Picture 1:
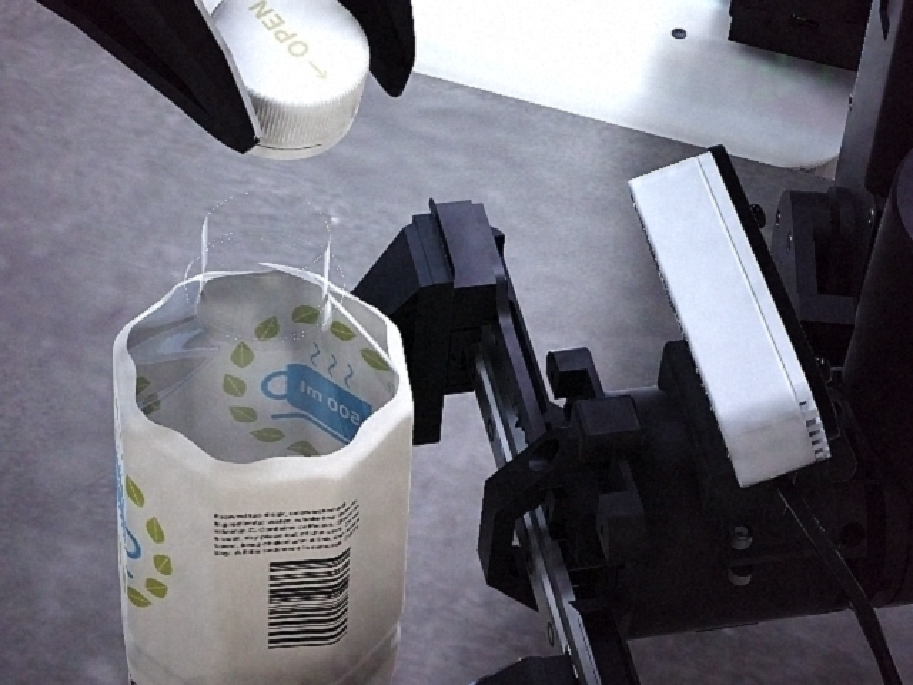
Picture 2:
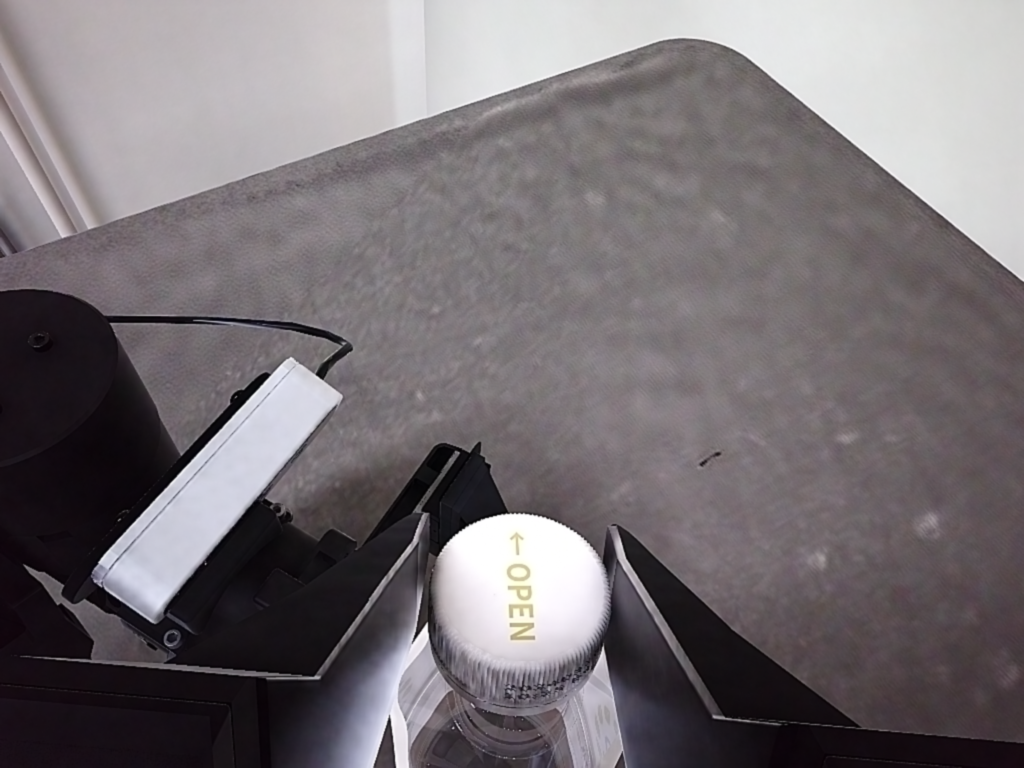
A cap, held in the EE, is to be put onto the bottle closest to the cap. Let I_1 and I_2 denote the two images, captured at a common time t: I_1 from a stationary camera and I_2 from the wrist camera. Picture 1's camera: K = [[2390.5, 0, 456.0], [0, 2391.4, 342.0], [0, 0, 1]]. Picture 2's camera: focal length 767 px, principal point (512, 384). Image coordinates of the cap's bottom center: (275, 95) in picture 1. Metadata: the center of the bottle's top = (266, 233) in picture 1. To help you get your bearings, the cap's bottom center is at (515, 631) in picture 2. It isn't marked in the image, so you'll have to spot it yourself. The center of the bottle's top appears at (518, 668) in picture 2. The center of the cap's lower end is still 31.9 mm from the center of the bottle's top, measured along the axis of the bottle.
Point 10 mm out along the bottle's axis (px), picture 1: (267, 194)
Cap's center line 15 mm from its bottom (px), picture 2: (521, 584)
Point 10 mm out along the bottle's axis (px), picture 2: (521, 655)
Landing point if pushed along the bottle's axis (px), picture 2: (506, 675)
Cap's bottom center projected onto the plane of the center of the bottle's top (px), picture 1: (271, 223)

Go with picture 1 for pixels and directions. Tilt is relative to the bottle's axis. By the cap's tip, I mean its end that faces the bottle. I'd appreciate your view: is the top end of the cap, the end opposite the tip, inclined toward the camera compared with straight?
Yes

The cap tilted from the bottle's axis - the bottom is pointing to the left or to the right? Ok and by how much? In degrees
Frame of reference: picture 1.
Left, 8°

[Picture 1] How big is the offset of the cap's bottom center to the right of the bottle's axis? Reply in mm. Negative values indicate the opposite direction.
1

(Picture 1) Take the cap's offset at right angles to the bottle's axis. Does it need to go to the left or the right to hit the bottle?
left

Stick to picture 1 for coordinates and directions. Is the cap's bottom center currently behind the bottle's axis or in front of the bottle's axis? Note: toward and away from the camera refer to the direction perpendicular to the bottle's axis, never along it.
Behind

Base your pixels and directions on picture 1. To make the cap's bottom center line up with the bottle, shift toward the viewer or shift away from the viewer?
Toward
